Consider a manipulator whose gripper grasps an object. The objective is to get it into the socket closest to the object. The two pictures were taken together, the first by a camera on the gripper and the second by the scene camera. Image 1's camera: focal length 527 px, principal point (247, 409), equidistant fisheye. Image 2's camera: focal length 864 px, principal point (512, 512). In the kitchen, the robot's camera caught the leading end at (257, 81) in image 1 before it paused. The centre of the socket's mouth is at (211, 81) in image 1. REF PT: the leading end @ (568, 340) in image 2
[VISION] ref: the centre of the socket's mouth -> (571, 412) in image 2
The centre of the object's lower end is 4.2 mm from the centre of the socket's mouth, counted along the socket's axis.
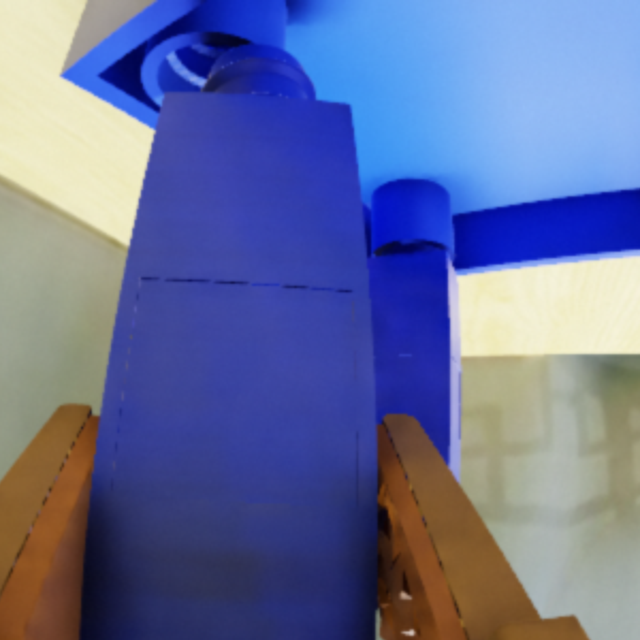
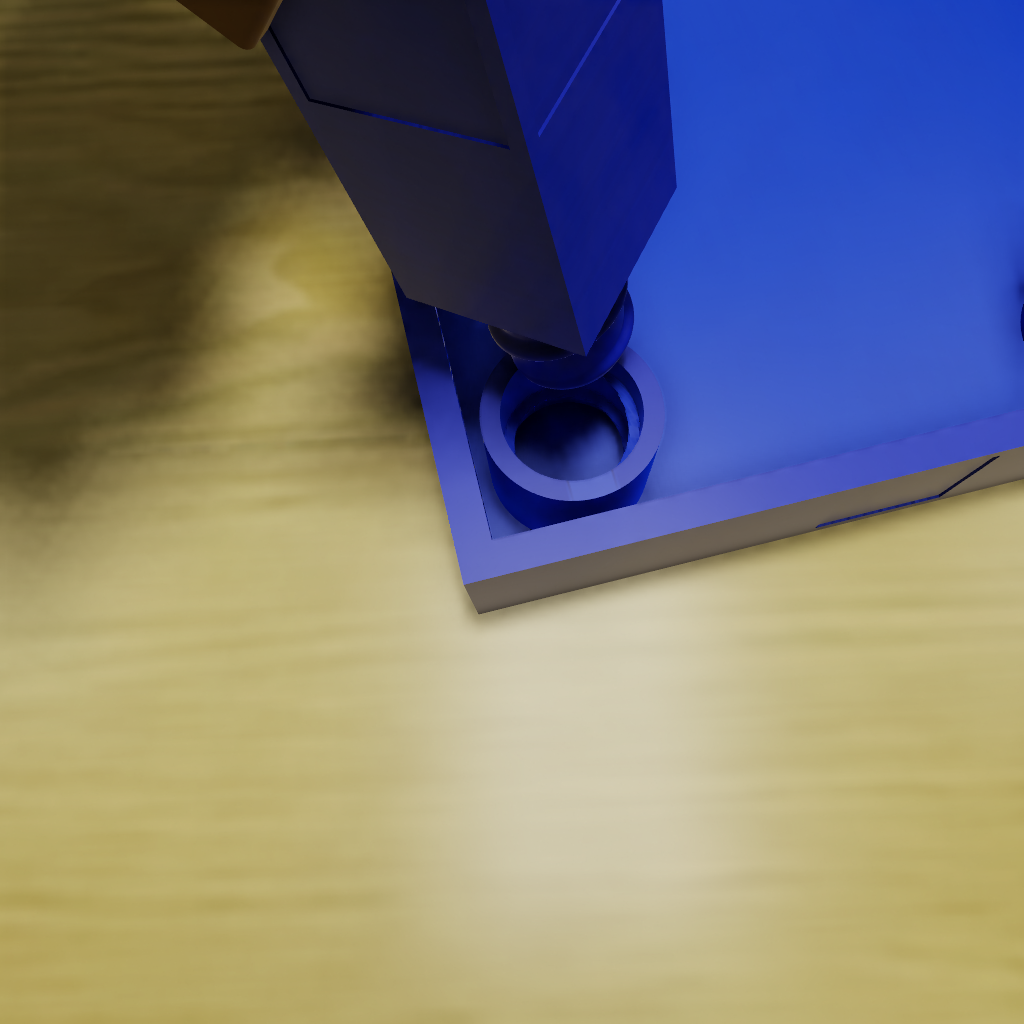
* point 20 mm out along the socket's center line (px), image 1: (202, 151)
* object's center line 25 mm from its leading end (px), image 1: (252, 159)
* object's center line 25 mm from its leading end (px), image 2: (539, 244)
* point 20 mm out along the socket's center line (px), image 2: (574, 360)
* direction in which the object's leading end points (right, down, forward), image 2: [0.23, 0.37, 0.90]
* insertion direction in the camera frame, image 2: [0.04, 0.28, 0.96]
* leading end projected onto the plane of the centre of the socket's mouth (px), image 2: (568, 351)
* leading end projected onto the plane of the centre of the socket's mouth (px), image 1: (258, 67)

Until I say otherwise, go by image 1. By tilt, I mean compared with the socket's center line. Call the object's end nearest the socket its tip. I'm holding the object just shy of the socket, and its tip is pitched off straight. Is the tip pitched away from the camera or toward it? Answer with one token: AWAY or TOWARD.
AWAY

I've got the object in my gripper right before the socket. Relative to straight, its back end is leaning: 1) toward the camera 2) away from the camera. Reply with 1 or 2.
1

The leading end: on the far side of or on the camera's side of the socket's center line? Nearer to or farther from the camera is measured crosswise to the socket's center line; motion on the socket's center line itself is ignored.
camera's side

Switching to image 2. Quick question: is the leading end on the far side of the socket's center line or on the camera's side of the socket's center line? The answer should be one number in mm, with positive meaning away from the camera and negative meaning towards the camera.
11.4

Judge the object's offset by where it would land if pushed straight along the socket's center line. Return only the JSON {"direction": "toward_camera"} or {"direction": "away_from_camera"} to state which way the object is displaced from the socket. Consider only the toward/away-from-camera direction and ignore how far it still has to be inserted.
{"direction": "away_from_camera"}
